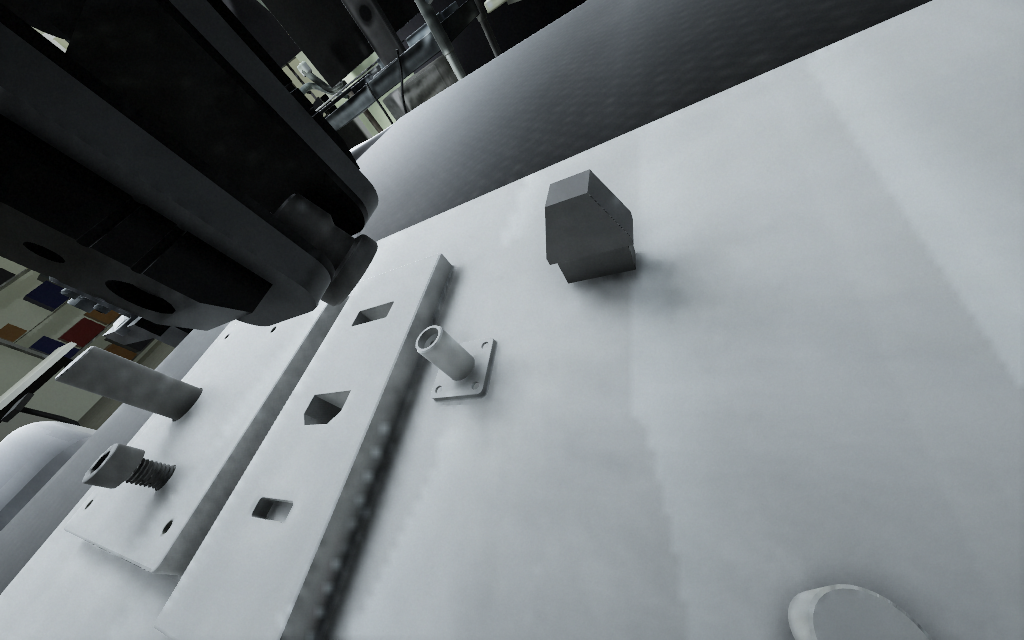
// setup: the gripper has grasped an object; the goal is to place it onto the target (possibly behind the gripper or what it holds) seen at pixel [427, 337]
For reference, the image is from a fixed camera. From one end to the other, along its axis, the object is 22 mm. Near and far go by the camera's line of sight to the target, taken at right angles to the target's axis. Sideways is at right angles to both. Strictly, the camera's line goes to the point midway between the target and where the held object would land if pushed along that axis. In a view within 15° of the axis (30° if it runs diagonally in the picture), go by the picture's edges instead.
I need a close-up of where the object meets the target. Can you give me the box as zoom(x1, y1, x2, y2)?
zoom(320, 210, 520, 410)
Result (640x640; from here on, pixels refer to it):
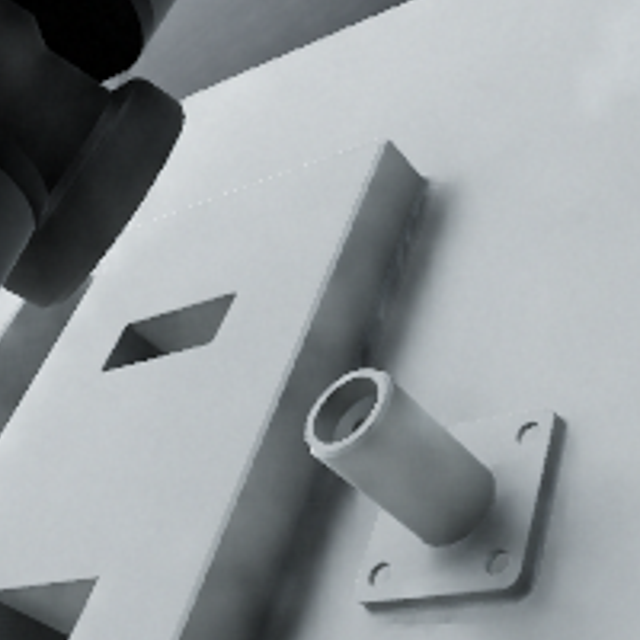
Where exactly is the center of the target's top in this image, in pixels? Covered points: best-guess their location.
[345, 409]
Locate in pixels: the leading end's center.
[119, 208]
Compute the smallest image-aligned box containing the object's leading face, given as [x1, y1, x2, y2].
[48, 108, 189, 313]
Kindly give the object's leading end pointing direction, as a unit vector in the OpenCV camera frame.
[0.69, 0.49, 0.53]
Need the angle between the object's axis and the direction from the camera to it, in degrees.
83°
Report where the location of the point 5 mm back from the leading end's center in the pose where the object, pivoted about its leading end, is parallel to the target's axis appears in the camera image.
[49, 148]
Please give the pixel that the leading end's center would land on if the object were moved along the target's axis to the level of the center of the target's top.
[366, 421]
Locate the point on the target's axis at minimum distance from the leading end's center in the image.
[101, 200]
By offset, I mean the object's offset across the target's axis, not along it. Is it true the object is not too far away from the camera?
Yes
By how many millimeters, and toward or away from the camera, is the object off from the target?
3 mm toward the camera.
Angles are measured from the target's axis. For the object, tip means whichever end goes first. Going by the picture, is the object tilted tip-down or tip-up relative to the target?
tip-up
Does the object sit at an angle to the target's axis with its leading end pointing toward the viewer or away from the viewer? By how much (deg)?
Toward, 12°
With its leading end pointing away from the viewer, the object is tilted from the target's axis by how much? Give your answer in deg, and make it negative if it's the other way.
-12
